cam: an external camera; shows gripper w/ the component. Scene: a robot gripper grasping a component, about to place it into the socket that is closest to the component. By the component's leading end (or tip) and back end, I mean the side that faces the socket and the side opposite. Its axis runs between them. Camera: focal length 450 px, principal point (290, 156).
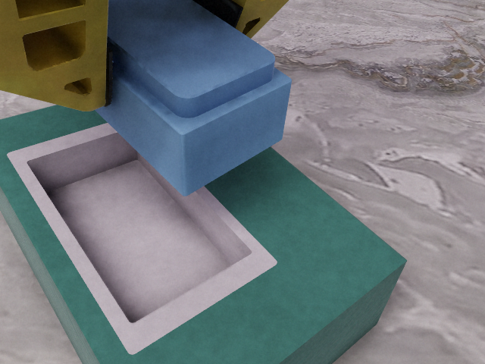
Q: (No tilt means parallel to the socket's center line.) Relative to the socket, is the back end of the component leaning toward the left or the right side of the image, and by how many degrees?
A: Toward the left side, 1.8 degrees
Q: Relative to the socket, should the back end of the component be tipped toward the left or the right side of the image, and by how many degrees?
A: Toward the right side, 1.8 degrees
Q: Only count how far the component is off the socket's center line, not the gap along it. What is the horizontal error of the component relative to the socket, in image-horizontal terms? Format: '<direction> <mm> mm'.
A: right 9.5 mm
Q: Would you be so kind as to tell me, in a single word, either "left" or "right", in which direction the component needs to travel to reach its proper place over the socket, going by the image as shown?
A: left
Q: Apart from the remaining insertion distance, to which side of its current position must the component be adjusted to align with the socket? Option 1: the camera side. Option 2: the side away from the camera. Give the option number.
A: 1
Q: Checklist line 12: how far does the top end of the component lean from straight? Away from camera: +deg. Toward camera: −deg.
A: -5.3°
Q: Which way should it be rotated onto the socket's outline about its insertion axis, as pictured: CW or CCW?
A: CW
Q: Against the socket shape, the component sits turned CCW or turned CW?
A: CCW
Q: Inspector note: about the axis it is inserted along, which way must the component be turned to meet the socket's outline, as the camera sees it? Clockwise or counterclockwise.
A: clockwise
